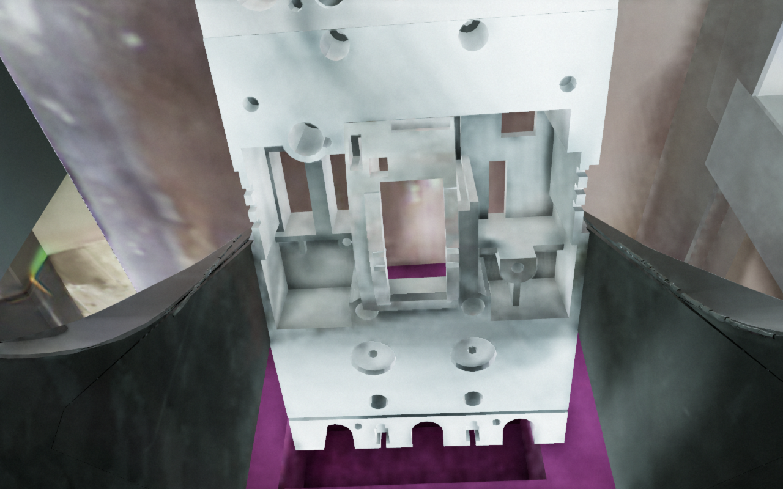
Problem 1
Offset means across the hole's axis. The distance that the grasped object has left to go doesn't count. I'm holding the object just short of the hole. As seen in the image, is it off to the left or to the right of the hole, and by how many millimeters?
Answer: To the right, 6.0 mm
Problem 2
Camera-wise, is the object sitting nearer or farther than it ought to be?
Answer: farther
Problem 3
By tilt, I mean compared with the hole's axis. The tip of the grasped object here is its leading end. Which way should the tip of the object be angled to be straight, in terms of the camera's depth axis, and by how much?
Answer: Away from the camera, 13°
